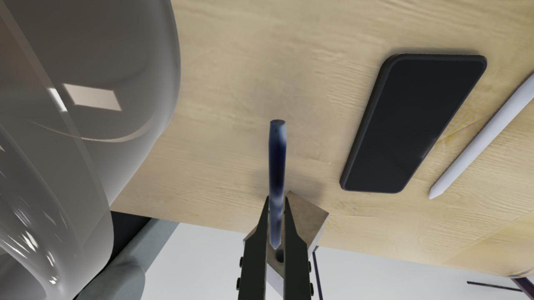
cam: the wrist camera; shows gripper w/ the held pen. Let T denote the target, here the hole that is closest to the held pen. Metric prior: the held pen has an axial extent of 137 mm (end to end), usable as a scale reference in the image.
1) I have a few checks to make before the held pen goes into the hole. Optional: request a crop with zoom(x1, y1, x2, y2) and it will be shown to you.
zoom(230, 190, 330, 290)
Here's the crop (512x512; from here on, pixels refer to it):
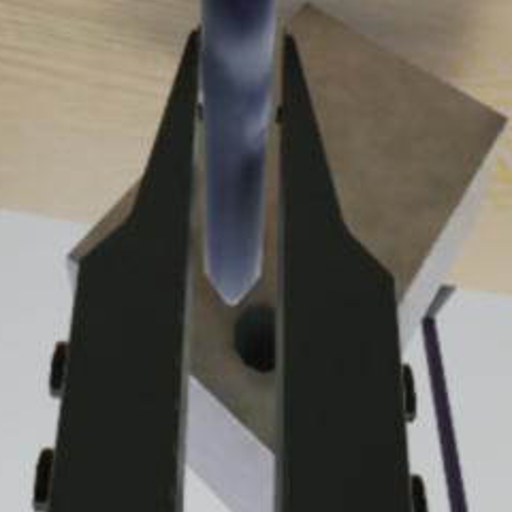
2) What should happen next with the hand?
Move the held pen 6.8 mm to the right and 1.8 mm nearer to the camera. Then push it straight in.
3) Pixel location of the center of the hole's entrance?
x=263, y=337
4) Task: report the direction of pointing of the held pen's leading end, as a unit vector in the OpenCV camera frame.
[0.02, 0.84, 0.55]
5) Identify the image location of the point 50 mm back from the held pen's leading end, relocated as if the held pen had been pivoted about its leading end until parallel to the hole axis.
x=235, y=148
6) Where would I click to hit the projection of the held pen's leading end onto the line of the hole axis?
x=265, y=310
